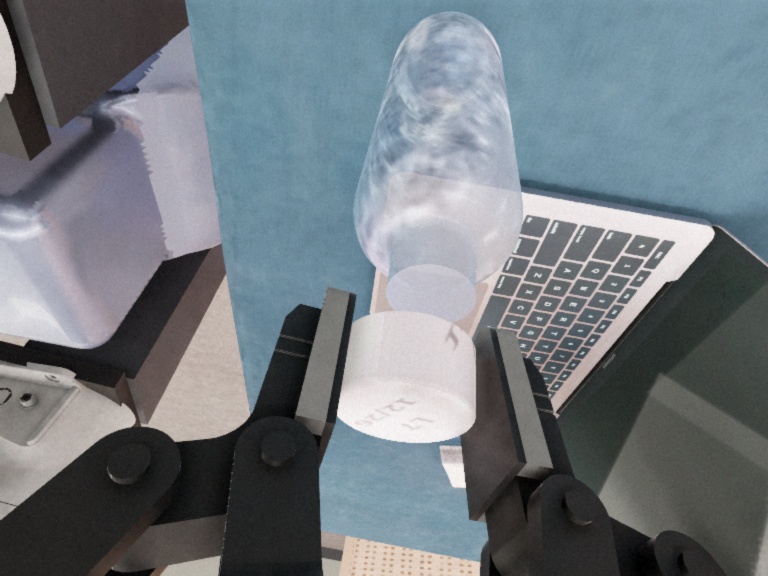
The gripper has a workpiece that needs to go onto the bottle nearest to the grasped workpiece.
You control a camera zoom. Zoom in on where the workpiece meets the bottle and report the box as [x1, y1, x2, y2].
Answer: [320, 190, 630, 500]
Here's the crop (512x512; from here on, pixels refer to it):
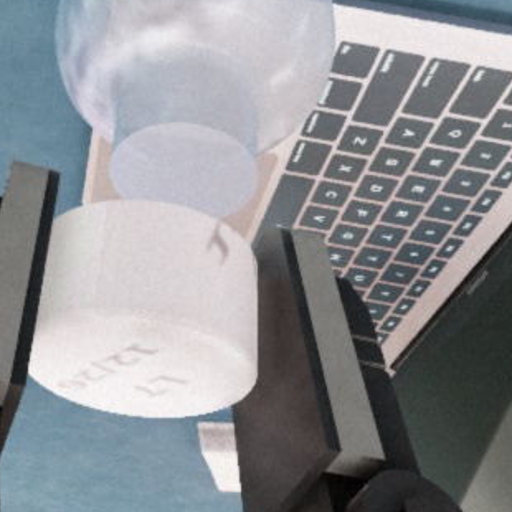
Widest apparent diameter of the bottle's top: 151 px
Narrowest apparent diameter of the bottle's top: 100 px
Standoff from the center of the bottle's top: 2.4 cm
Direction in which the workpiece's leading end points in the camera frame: [0.12, -0.78, 0.62]
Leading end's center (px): (145,263)
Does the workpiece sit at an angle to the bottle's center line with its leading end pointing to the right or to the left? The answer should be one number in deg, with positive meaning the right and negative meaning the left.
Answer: -0.9
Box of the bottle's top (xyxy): [107, 122, 258, 223]
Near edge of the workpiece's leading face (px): (150,198)
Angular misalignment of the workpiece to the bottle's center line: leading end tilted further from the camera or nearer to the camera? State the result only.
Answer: Nearer
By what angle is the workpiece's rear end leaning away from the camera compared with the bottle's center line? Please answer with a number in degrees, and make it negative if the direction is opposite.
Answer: +4.2
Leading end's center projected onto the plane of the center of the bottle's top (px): (159,144)
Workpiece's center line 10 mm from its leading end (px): (138,325)
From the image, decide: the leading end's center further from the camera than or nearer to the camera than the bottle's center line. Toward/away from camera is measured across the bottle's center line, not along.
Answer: Nearer
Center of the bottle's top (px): (182,176)
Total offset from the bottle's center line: 0.8 cm
